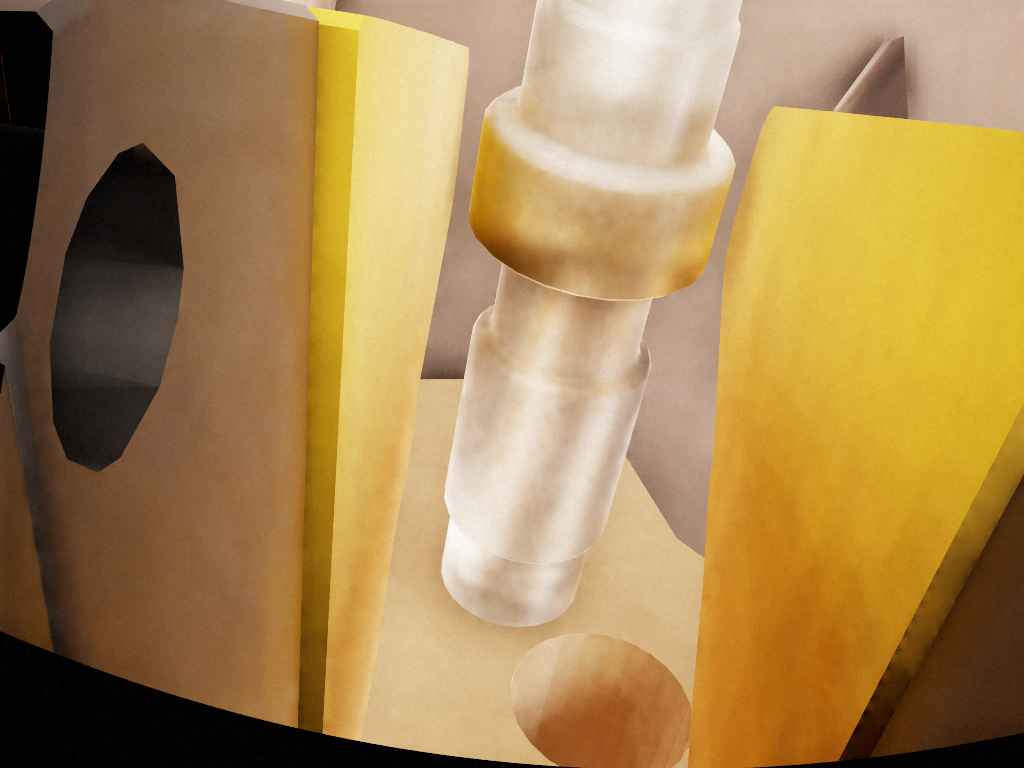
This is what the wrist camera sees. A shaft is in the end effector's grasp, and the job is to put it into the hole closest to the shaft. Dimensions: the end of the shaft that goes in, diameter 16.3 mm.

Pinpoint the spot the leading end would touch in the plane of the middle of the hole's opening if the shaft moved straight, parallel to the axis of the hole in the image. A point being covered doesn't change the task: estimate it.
(495, 634)

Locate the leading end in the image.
(508, 579)

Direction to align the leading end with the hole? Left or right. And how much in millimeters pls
right, 12.5 mm

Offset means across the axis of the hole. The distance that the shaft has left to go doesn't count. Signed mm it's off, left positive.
12.5 mm

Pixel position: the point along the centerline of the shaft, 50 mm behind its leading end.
(616, 126)

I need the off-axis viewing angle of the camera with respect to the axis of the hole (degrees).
43°

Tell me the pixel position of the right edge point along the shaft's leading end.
(574, 598)

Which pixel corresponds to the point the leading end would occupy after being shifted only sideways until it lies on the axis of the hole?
(619, 647)

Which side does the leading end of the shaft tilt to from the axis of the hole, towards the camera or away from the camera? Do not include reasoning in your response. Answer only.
away

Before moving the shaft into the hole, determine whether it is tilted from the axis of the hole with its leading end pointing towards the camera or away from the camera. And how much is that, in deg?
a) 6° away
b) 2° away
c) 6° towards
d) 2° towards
b

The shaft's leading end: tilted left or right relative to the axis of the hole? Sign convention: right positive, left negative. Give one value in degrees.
-1

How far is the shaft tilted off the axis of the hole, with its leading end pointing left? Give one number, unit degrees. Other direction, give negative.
1

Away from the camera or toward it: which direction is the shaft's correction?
Toward the camera.

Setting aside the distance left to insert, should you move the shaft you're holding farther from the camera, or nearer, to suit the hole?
Nearer

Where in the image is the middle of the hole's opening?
(602, 703)

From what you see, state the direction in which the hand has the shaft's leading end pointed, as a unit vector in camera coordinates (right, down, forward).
[-0.17, 0.80, 0.57]

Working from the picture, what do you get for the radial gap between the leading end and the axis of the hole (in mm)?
13.5 mm
